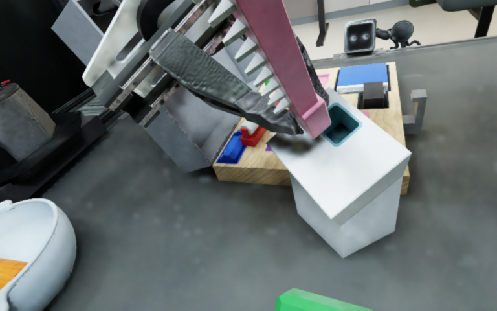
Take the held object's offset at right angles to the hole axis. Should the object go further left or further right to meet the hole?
right
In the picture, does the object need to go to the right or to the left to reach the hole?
It needs to go to the right.
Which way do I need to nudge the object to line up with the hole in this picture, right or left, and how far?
Right, 10.0 mm
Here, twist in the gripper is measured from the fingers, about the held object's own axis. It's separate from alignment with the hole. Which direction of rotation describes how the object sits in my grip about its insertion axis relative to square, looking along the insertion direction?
Clockwise
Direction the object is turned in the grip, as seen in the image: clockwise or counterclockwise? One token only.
clockwise
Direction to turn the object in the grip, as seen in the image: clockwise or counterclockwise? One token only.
counterclockwise
